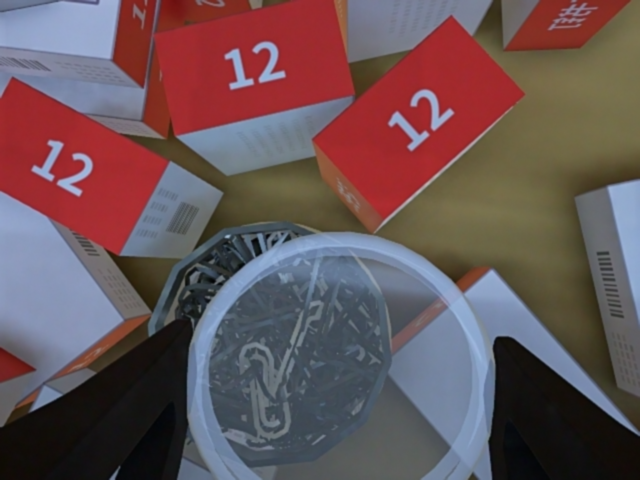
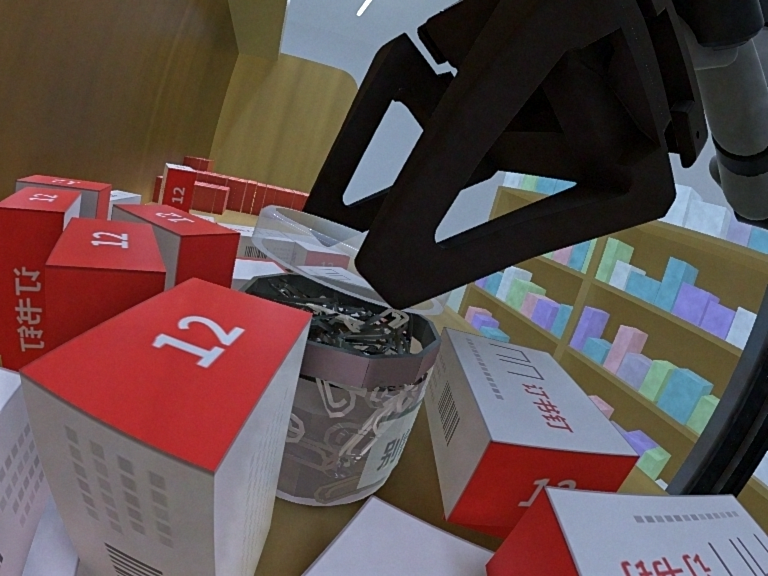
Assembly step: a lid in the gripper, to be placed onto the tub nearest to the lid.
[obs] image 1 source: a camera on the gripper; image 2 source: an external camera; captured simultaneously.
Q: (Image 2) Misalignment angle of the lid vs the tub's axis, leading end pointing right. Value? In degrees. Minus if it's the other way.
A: -6
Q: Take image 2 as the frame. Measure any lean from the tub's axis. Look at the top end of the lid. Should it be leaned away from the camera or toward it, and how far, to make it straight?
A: Toward the camera, 3 degrees
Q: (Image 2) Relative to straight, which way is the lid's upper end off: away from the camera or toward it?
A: Its upper end is off away from the camera.
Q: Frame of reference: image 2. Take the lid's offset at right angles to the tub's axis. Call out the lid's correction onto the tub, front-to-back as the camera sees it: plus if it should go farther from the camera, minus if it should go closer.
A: -15.3 mm
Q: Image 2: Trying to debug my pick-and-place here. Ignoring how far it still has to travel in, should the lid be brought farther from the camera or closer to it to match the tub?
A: Closer
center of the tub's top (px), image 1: (268, 343)
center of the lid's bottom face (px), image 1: (339, 378)
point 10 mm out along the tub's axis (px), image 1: (261, 350)
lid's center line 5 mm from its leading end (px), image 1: (339, 386)
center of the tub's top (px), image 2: (342, 307)
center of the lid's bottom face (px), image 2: (349, 269)
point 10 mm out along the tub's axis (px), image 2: (353, 267)
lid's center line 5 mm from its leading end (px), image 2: (355, 252)
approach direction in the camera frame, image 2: [-0.27, 0.93, 0.25]
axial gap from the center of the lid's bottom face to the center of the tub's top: 5.7 mm
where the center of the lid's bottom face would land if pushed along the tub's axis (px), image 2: (343, 289)
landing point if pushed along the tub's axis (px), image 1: (339, 372)
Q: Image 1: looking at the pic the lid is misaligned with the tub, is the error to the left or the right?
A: to the right
